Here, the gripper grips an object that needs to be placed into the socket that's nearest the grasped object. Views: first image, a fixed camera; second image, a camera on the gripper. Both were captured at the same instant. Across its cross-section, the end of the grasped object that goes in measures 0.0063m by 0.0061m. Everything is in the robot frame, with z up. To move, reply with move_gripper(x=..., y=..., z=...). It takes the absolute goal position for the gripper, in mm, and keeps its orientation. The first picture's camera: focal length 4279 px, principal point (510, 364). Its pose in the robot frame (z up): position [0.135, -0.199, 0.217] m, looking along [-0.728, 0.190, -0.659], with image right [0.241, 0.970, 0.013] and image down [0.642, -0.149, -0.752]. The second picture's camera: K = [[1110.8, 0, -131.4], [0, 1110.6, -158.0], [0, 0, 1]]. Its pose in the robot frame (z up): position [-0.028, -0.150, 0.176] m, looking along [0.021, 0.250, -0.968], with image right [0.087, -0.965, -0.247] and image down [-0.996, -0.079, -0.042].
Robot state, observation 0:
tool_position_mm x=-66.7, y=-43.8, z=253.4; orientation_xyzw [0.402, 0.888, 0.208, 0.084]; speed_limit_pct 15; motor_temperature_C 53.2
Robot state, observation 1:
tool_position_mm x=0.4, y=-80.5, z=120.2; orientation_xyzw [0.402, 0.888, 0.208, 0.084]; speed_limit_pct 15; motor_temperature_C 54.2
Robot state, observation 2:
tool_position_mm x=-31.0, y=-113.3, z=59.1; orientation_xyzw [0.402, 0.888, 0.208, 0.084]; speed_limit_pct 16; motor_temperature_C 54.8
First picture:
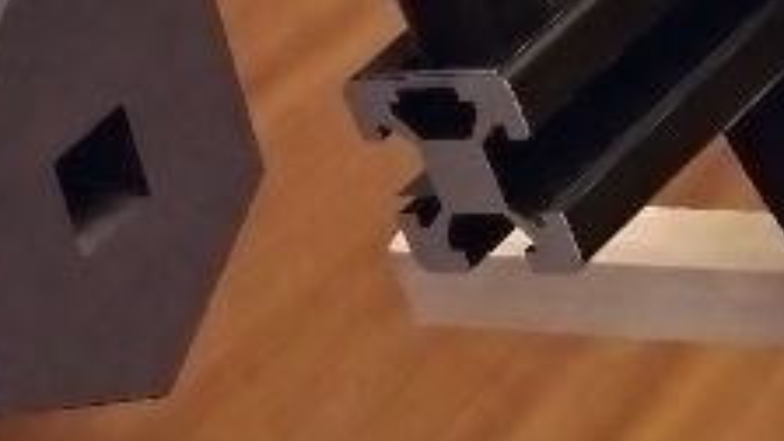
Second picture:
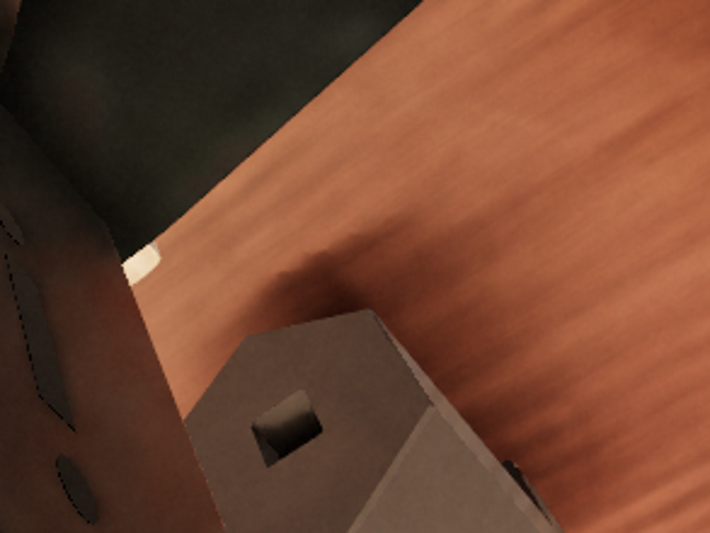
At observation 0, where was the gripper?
x=-66.7, y=-43.8, z=253.4

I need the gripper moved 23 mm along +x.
move_gripper(x=-8.0, y=-113.3, z=59.1)

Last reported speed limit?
16%

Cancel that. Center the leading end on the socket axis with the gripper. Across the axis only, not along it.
move_gripper(x=-30.7, y=-114.9, z=62.3)
